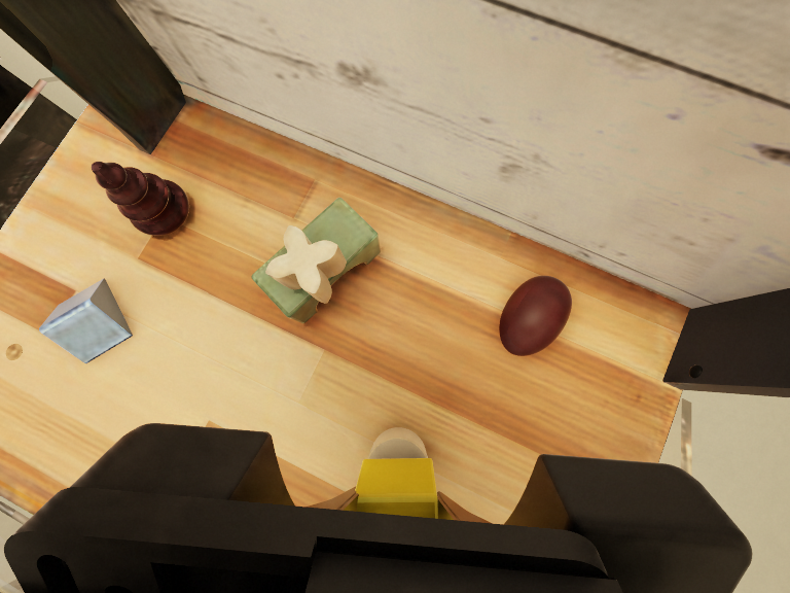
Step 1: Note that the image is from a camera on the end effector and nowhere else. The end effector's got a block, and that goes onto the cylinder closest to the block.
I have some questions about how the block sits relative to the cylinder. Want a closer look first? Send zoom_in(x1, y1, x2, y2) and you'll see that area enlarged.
zoom_in(310, 400, 480, 570)
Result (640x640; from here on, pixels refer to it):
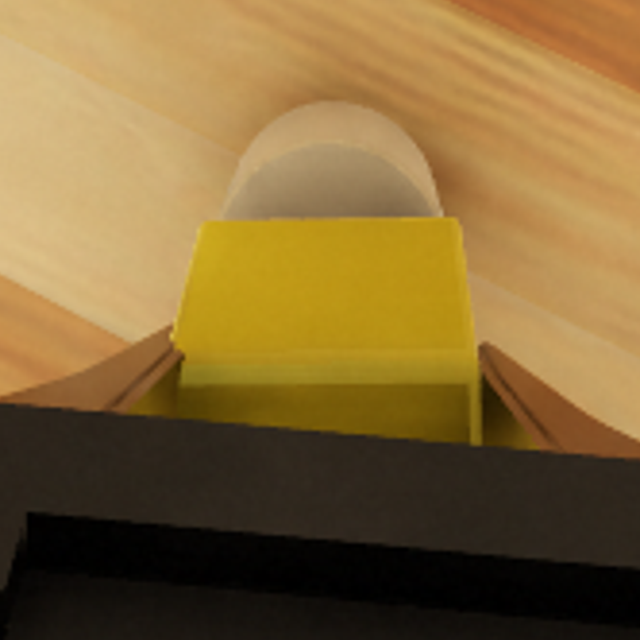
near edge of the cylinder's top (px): [336, 138]

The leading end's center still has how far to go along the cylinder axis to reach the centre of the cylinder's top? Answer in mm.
Hard to tell from nearly end-on: about 1 to 20 mm. A side view would settle it.
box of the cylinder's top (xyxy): [207, 140, 451, 402]
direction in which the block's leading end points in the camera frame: [0.04, -0.02, 1.00]
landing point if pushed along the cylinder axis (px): [334, 327]

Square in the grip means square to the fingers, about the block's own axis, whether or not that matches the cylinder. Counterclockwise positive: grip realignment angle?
-5.4°

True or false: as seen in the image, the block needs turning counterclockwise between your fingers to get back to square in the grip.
False
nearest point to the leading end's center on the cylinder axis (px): [328, 283]
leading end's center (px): [333, 343]

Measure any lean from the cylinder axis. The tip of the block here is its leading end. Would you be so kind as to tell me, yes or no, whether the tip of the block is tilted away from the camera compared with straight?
No

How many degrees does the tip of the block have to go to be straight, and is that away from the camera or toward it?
12.5°, away from the camera

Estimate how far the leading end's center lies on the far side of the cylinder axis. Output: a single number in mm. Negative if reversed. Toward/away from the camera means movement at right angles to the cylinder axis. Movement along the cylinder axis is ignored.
6.2

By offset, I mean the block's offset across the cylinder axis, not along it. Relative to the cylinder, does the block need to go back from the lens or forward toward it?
Forward toward the lens, 6.2 mm.
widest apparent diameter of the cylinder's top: 265 px
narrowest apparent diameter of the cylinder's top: 245 px
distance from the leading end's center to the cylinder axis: 6.2 mm
